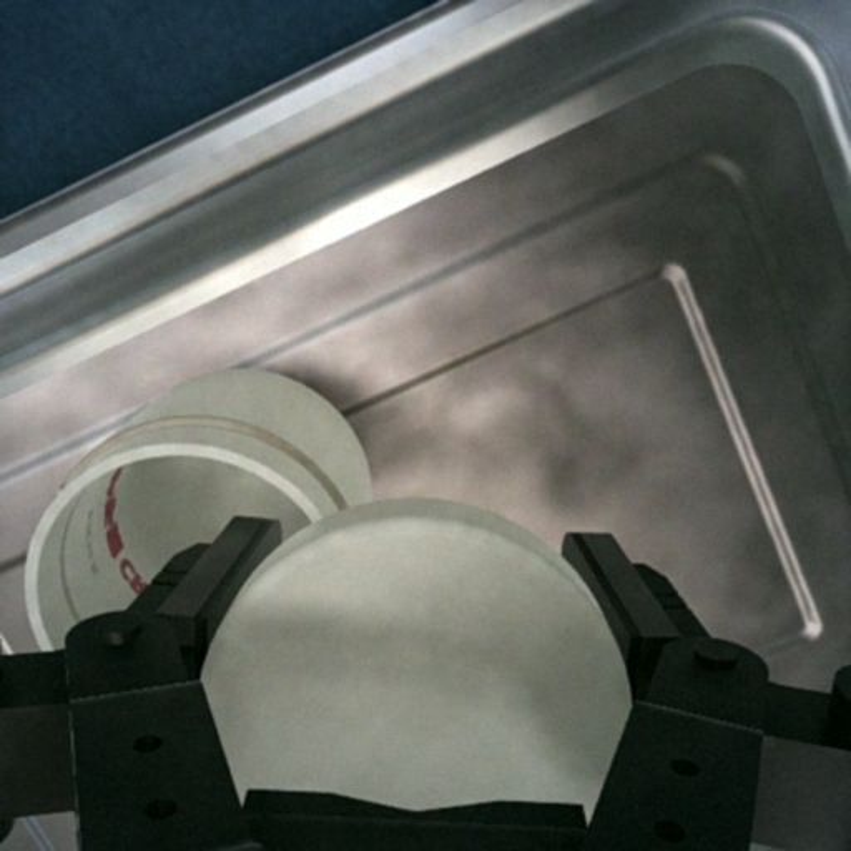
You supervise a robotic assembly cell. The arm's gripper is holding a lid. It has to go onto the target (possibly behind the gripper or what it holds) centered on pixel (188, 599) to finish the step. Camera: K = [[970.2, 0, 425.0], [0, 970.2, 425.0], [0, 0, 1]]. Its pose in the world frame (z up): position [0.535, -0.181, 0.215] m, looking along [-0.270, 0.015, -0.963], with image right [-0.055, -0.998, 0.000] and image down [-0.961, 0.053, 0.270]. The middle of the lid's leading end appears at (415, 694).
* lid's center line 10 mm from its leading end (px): (413, 730)
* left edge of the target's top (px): (24, 560)
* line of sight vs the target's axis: 29°
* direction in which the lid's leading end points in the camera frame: [0.01, -0.17, 0.99]
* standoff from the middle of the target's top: 9.6 mm
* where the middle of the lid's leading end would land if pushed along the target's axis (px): (416, 657)

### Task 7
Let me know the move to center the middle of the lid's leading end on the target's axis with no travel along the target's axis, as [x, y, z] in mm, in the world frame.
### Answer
[10.5, 30.8, 0.0]

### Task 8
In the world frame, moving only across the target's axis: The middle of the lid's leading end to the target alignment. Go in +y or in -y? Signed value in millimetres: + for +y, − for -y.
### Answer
30.8

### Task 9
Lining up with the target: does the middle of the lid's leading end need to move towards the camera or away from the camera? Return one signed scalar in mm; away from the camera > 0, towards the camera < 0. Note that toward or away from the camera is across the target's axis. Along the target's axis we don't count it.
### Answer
-0.5

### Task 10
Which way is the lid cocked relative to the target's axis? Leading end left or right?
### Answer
right

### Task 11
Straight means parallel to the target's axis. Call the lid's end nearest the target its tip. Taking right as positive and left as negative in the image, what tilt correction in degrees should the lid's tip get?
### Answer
-2°

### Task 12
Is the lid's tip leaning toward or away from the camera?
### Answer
It's leaning away from the camera.

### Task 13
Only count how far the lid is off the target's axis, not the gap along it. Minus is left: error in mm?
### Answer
32.5 mm

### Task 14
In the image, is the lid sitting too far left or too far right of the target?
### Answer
Right

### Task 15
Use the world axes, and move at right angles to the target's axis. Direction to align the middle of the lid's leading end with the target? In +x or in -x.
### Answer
+x

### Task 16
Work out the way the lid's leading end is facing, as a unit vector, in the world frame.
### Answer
[-0.10, 0.00, -0.99]
